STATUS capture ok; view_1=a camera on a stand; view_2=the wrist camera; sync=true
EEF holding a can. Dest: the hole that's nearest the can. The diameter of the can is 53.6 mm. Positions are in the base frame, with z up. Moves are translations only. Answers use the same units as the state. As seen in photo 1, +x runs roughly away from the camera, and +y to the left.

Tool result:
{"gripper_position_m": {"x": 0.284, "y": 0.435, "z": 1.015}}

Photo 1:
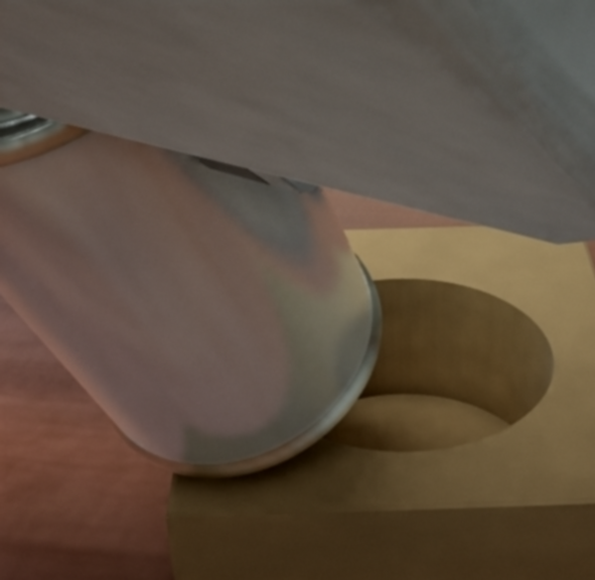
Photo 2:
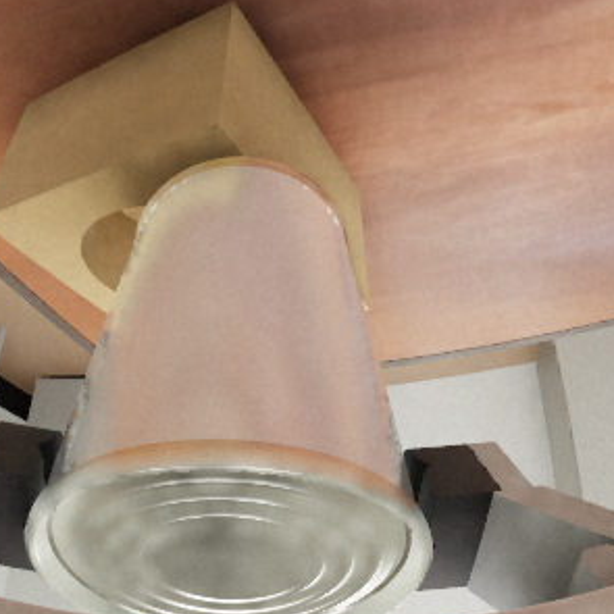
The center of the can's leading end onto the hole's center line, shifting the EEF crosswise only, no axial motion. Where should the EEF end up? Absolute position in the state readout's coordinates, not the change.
{"x": 0.298, "y": 0.405, "z": 1.015}

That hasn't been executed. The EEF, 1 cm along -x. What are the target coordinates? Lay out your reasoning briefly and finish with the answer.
Now at {"x": 0.284, "y": 0.435, "z": 1.015}
Move by {"x": -0.010, "y": 0.000, "z": 0.000}
x: 0.284 - 0.010 = 0.274
y: 0.435 + 0.000 = 0.435
z: 1.015 + 0.000 = 1.015
Answer: {"x": 0.274, "y": 0.435, "z": 1.015}
